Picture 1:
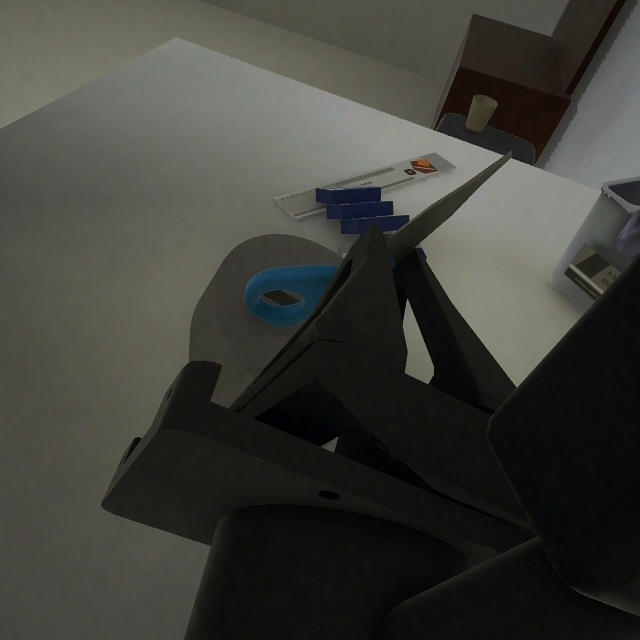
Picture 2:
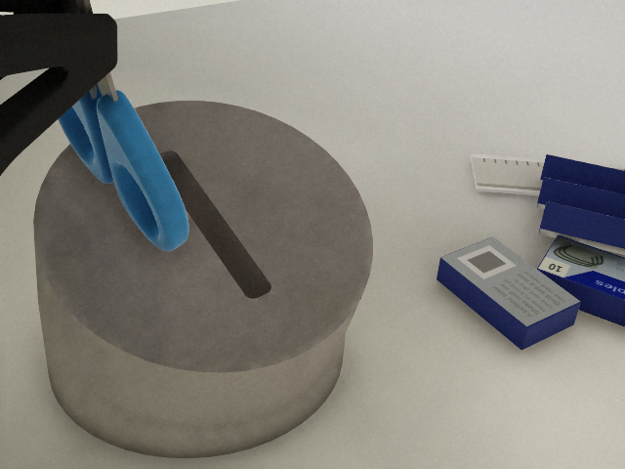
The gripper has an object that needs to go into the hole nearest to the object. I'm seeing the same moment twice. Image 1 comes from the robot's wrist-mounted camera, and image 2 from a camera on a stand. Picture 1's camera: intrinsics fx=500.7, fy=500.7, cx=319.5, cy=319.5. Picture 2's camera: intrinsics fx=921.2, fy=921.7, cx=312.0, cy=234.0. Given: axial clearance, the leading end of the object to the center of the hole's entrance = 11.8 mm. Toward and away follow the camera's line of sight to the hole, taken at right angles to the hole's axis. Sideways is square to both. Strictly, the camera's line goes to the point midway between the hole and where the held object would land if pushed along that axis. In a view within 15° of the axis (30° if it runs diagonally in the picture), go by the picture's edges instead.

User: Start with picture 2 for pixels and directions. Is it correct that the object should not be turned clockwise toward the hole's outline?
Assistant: No
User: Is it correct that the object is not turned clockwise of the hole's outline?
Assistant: Yes
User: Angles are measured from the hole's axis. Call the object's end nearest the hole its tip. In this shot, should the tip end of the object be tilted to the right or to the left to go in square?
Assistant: It should be tilted to the left.
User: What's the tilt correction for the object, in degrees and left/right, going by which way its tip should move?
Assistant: 9.6° left
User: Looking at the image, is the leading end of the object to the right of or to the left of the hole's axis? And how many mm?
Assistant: 26 mm left
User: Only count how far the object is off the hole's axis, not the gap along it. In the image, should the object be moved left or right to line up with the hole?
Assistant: Right
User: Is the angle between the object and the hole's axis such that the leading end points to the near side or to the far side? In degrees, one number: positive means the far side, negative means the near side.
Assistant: +6.9
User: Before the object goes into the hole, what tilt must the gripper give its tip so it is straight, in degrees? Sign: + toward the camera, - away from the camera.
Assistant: +6.9°
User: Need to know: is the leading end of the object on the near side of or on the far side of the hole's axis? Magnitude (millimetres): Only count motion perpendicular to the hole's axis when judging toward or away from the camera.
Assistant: 4 mm to the near side
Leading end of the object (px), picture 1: (295, 328)
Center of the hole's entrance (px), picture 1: (314, 316)
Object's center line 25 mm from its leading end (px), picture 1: (319, 308)
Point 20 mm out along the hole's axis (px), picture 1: (334, 295)
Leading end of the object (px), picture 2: (126, 197)
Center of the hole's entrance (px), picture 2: (209, 221)
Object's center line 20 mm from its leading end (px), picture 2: (117, 159)
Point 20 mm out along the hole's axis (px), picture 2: (217, 181)
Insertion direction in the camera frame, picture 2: [-0.20, 0.59, 0.78]
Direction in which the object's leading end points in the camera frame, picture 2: [-0.03, 0.51, 0.86]
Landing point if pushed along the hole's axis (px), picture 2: (125, 220)
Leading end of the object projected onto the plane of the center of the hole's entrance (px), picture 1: (284, 340)
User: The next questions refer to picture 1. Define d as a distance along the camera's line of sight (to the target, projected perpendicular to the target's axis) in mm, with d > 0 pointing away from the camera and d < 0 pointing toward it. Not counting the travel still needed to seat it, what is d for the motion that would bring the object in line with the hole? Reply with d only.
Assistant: 27
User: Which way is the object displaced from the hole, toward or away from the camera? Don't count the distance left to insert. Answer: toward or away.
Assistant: toward
